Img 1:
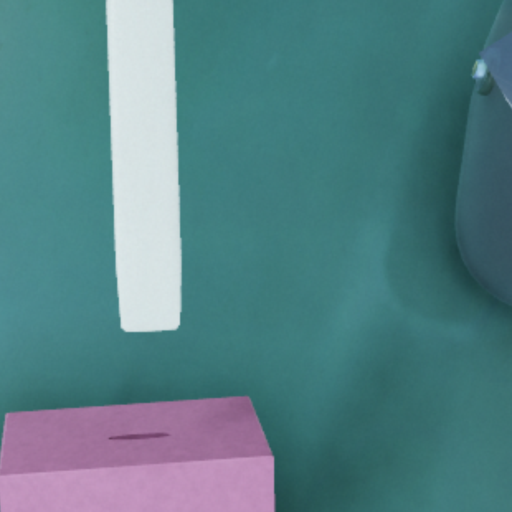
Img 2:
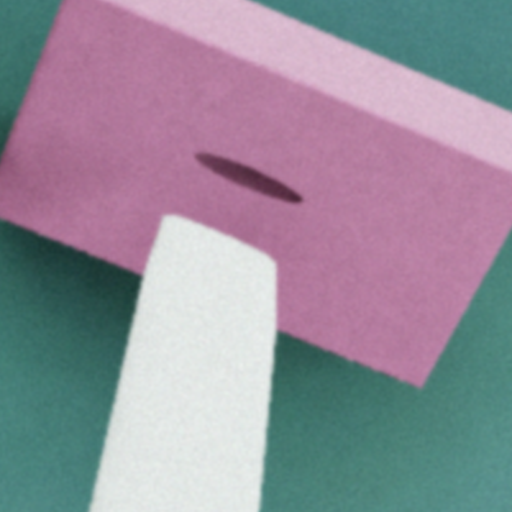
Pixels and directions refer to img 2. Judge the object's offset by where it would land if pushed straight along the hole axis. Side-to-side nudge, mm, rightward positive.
2.9 mm
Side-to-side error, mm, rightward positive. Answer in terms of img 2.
-2.9 mm
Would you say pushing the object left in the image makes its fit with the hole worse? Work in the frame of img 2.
Yes
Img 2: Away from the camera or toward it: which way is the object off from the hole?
toward
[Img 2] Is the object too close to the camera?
Yes.
